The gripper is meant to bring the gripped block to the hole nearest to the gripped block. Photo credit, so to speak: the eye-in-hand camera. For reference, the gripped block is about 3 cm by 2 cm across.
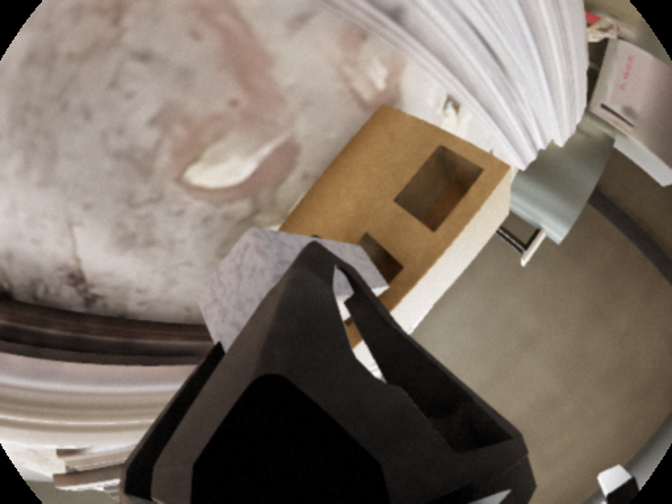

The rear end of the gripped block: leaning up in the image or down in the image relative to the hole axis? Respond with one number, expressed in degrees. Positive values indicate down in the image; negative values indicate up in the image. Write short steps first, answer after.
Leading end at (348, 287)
50 mm back along its center line: (256, 298)
If it were straight, that would be at (252, 259)
The difference has a component of 34.7 px down in the image
At about 3.86 px/mm, that's 34.7 / 3.86 = 9.0 mm
Its rear end leans asin(9.0 / 50) = 10° that way, so its leading end points up in the image
So: 10
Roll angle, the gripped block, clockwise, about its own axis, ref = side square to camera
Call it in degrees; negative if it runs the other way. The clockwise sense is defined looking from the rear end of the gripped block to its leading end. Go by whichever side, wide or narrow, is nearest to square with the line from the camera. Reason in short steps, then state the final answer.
Across its leading end, its midline runs from (335, 268) to (361, 308)
Square to the camera, that would run from (345, 263) to (351, 311)
So it's rolled about 28° counterclockwise
So: -28
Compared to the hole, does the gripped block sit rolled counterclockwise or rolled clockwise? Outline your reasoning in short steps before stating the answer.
Across its leading end, its midline runs from (335, 268) to (361, 308)
Matched to the hole, that would run from (332, 271) to (365, 304)
So it's rolled about 12° clockwise
So: clockwise
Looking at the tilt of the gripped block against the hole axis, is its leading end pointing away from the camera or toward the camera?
away
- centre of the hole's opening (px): (357, 278)
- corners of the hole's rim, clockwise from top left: (366, 231), (404, 267), (348, 327), (317, 288)
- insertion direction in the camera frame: [0.54, 0.25, 0.81]
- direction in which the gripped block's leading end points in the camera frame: [0.50, 0.05, 0.86]
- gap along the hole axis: 5.2 mm
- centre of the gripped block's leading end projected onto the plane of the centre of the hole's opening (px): (354, 289)
